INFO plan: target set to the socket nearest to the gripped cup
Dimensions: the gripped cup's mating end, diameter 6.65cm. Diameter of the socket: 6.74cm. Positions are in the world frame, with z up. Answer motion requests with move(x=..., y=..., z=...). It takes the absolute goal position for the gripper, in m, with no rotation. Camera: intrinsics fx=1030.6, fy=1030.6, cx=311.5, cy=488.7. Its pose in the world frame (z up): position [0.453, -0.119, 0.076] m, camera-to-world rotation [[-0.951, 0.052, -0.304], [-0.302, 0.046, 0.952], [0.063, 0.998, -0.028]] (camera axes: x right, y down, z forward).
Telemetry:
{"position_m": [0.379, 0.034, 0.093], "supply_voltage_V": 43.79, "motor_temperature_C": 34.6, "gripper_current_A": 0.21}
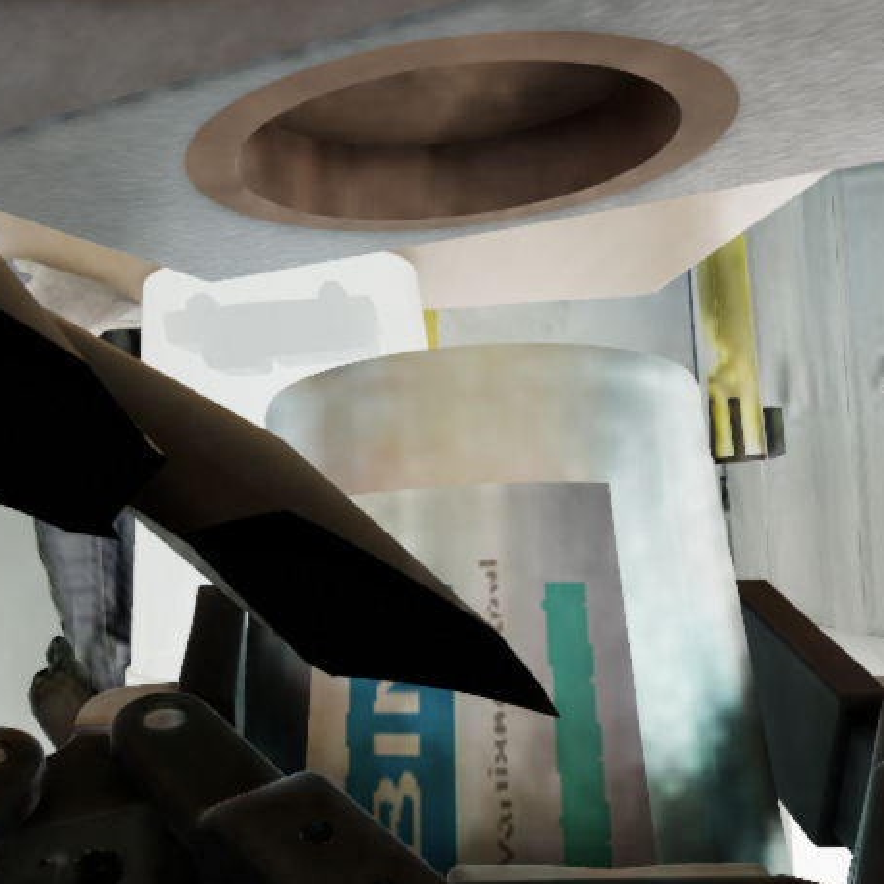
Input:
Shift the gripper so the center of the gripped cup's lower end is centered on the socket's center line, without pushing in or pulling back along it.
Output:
move(x=0.379, y=0.035, z=0.093)
